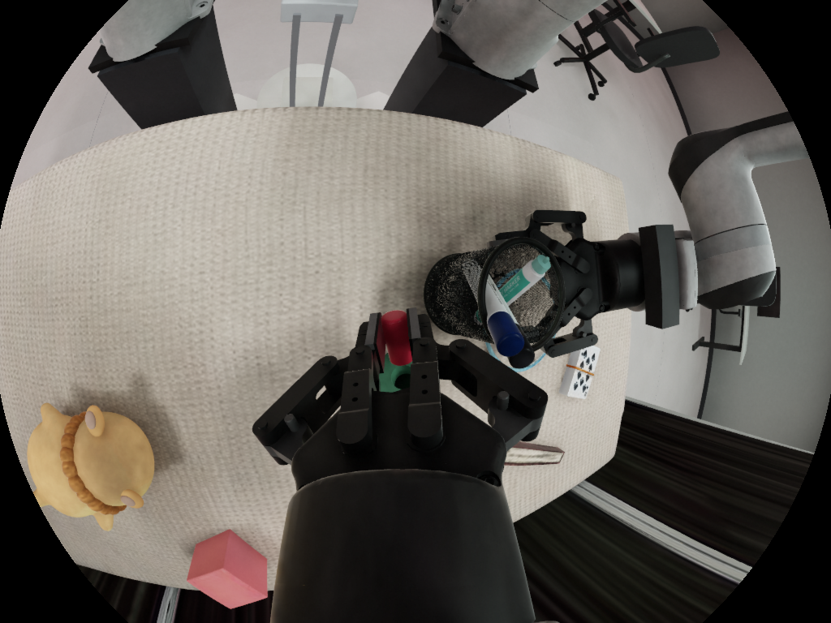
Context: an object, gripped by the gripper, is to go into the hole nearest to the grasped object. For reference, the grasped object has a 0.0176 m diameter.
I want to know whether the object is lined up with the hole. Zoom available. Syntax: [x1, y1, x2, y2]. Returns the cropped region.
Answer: [330, 290, 470, 430]
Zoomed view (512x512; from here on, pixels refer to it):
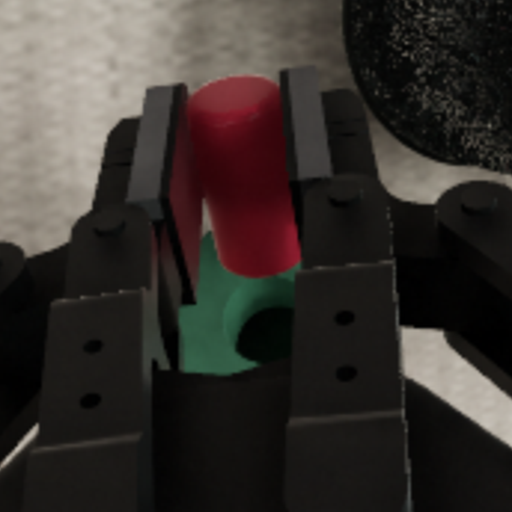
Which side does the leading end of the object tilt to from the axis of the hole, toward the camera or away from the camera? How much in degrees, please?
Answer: 35° toward
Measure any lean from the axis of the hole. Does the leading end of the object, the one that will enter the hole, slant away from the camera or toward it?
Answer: toward
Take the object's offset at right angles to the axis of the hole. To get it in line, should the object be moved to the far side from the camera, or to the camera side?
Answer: To the camera side, 8.6 mm.
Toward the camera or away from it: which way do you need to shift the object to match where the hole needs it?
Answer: Toward
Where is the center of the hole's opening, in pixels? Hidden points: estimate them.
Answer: [268, 319]
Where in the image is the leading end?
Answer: [264, 254]
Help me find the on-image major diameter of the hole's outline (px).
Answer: 93
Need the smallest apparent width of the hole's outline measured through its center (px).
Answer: 87
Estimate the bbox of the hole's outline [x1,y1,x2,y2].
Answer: [222, 275, 315, 364]
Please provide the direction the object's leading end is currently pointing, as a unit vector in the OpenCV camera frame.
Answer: [0.14, 0.89, 0.43]
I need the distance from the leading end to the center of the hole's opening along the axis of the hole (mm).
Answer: 13.4
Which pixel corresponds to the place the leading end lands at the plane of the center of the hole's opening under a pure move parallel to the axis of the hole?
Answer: [271, 276]
